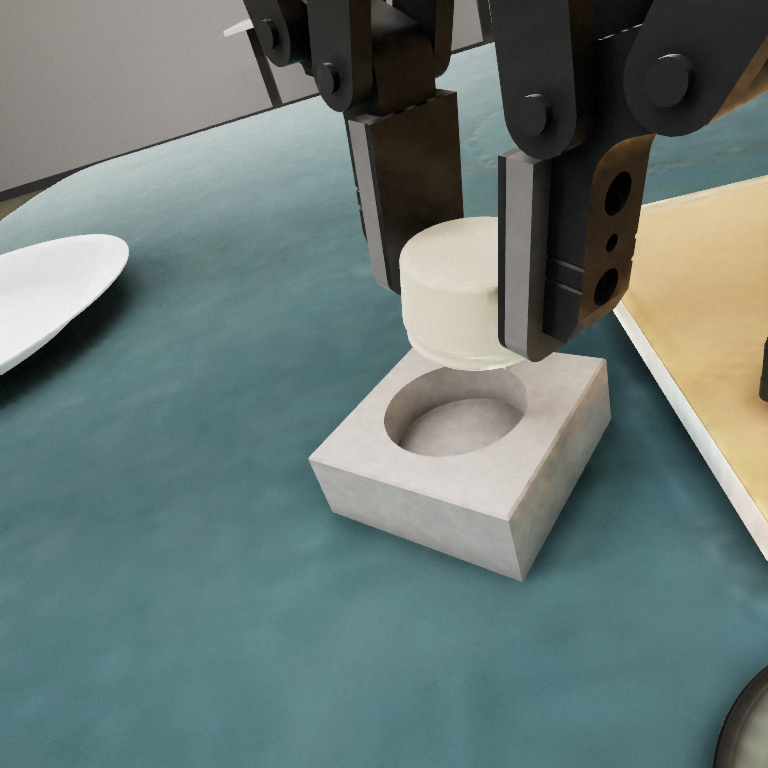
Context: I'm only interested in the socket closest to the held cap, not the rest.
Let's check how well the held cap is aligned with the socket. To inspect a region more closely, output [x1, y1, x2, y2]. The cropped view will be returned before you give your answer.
[350, 200, 700, 550]
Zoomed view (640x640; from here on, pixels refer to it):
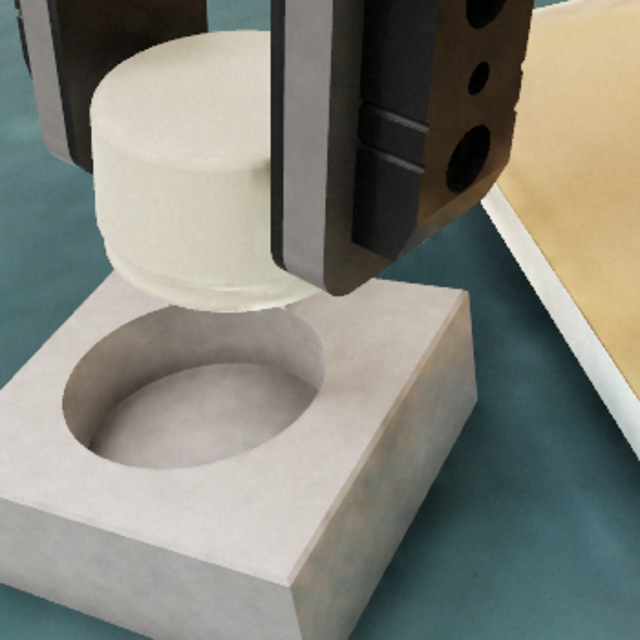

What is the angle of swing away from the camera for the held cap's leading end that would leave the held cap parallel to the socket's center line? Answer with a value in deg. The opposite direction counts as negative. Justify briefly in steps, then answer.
Leading end at (232, 234)
10 mm back along its center line: (230, 160)
If it were straight, that would be at (216, 159)
The difference has a component of 3.2 px towards the camera
At about 4.12 px/mm, that's 3.2 / 4.12 = 0.8 mm
Its upper end leans asin(0.8 / 10) = 5° that way, so its leading end points away from the camera
So: -5

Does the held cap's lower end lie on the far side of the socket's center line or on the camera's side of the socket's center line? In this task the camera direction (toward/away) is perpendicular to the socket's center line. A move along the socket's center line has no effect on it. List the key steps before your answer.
Leading end at (232, 234), socket at (190, 376)
Gap along the axis ≈ 17.5 mm
Pushed straight in, it lands at (258, 351)
Its miss has a component of 8.8 px away from the camera
Scale that way ≈ 4.81 px/mm
Offset = 8.8 / 4.81 = 1.8 mm
So: Far side
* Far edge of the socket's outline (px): (176, 304)
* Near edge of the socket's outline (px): (207, 464)
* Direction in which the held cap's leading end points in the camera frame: [0.12, 0.77, 0.63]
